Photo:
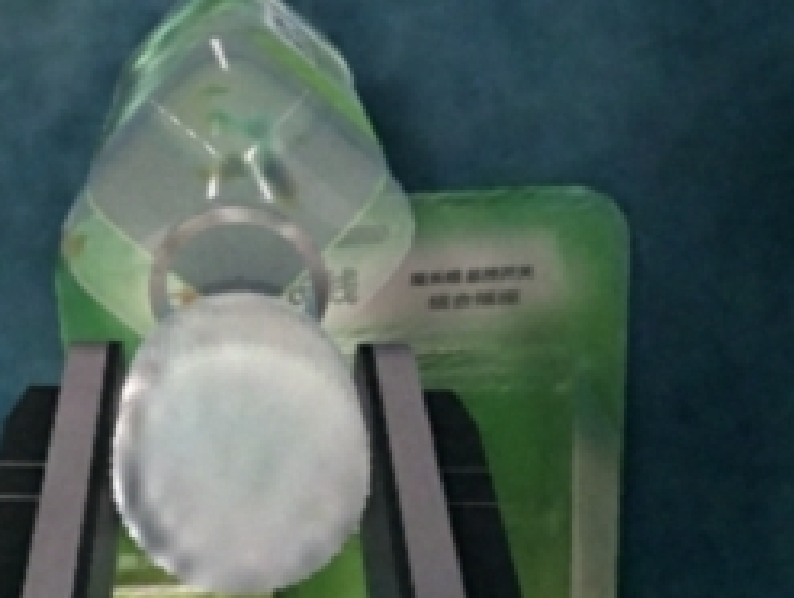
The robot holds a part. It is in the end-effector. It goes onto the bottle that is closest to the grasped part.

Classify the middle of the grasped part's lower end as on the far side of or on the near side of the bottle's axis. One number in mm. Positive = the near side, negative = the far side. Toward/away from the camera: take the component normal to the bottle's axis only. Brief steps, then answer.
Leading end at [238, 403], bottle at [238, 291]
Gap along the axis ≈ 36.5 mm
Pushed straight on, it lands at [235, 274]
Its miss has a component of 16.7 px to the near side
Scale that way ≈ 5.2 px/mm
Offset = 16.7 / 5.2 = 3.2 mm
=> +3.2

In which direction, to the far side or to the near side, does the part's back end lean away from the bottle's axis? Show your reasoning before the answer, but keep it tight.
If it were straight, the part would be seen about 35° from end-on
It's seen about 26° from end-on
Its back end leans 35 - 26 = 9° to the near side, so its leading end points to the far side
=> Near side

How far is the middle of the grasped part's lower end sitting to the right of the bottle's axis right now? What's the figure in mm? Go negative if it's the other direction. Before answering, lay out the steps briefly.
Leading end at [238, 403], bottle at [238, 291]
Gap along the axis ≈ 36.5 mm
Pushed straight on, it lands at [235, 274]
Its miss has a component of 2.1 px left
Scale that way ≈ 5.66 px/mm
Offset = 2.1 / 5.66 = 0.4 mm
=> -0.4

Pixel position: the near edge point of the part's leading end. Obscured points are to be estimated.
[235, 290]

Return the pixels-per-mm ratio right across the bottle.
5.7

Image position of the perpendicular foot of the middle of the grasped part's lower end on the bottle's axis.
[242, 424]
